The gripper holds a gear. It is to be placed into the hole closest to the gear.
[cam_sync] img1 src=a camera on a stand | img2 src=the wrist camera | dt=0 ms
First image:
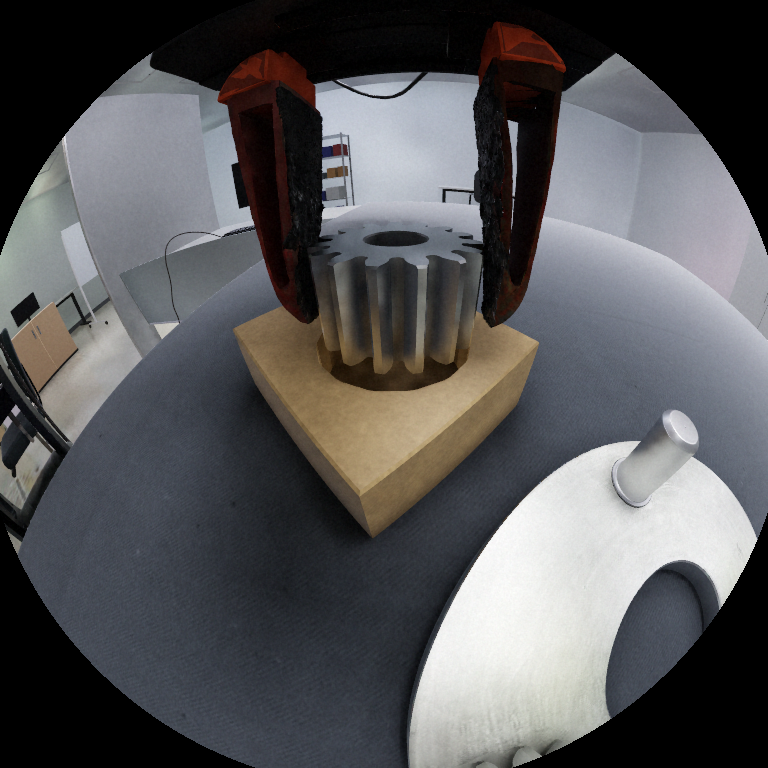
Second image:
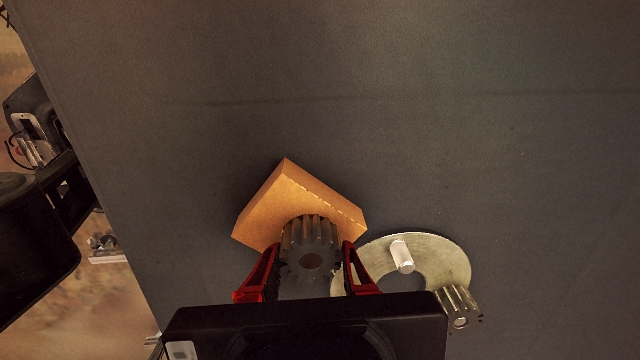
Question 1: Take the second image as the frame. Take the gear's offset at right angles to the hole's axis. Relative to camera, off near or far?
Near

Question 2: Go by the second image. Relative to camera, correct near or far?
Far

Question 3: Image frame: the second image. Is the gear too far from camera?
No

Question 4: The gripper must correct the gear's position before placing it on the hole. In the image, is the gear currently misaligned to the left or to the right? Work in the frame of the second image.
To the right

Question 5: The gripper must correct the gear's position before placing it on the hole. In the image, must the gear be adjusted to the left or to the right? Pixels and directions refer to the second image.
To the left
